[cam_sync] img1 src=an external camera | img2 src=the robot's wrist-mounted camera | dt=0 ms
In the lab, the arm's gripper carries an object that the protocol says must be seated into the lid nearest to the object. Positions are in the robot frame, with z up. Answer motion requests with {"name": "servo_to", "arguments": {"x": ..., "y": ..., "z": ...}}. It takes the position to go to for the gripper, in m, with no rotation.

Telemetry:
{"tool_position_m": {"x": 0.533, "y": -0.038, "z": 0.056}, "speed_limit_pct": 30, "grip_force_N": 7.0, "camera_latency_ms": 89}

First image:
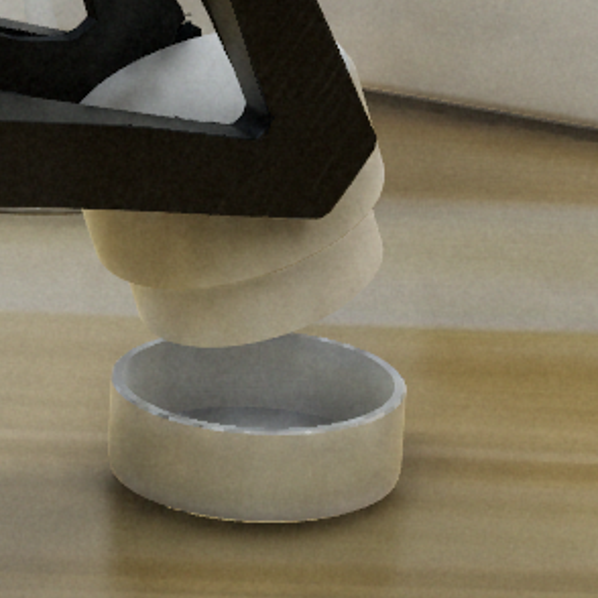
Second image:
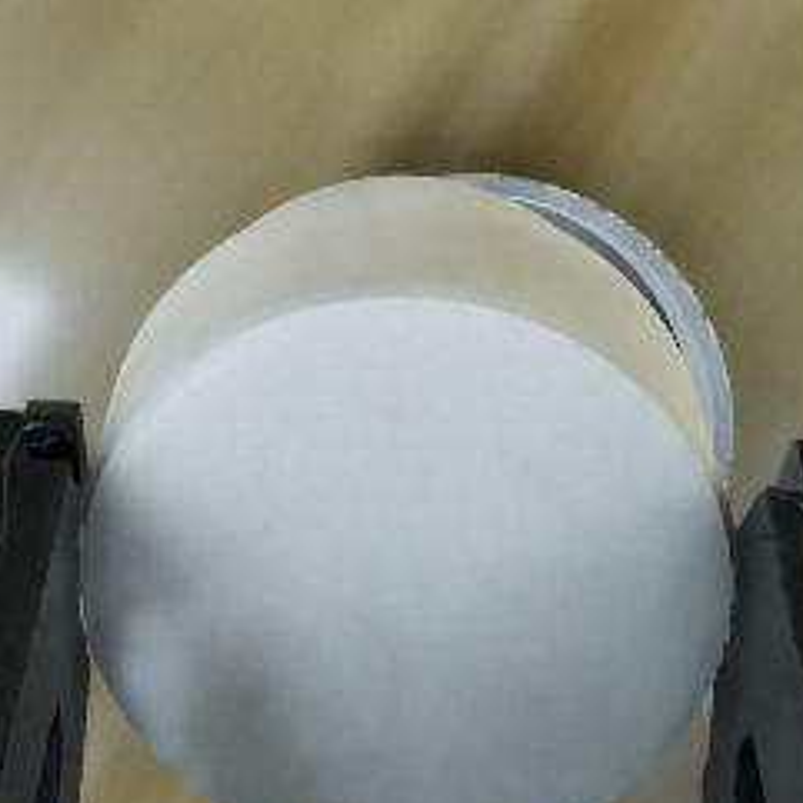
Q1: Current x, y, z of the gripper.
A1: {"x": 0.533, "y": -0.038, "z": 0.056}
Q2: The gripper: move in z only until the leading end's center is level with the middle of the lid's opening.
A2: {"name": "servo_to", "arguments": {"x": 0.533, "y": -0.038, "z": 0.046}}
